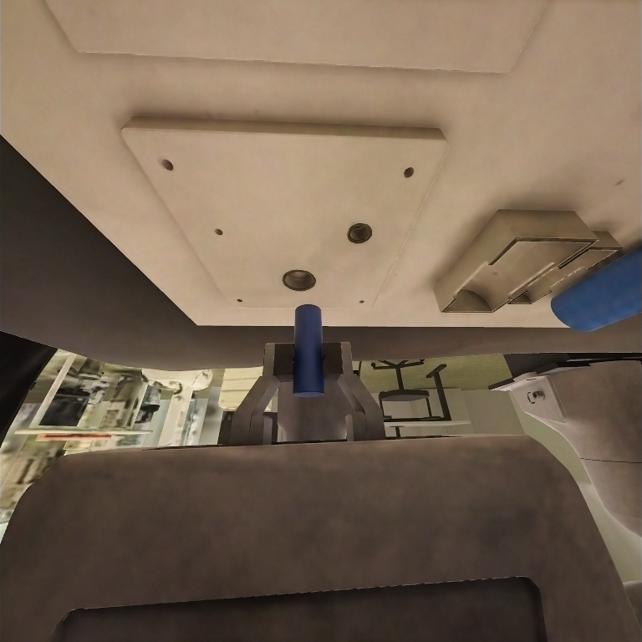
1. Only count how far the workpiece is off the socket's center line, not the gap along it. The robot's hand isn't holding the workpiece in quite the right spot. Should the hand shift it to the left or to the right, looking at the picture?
It should shift it to the left.
